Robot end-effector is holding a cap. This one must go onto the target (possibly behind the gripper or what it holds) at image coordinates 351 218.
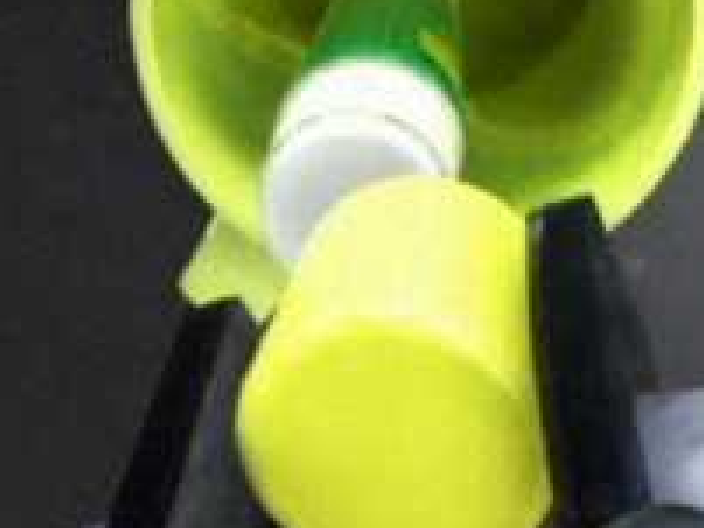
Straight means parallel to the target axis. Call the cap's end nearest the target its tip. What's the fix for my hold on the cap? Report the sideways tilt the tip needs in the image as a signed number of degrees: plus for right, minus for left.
-5°
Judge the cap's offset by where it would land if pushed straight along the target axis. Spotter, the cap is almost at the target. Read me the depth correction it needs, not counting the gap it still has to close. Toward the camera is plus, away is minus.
+2.2 mm
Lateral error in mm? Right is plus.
10.4 mm
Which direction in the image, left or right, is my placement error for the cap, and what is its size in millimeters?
Right, 10.4 mm
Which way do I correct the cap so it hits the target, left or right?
left
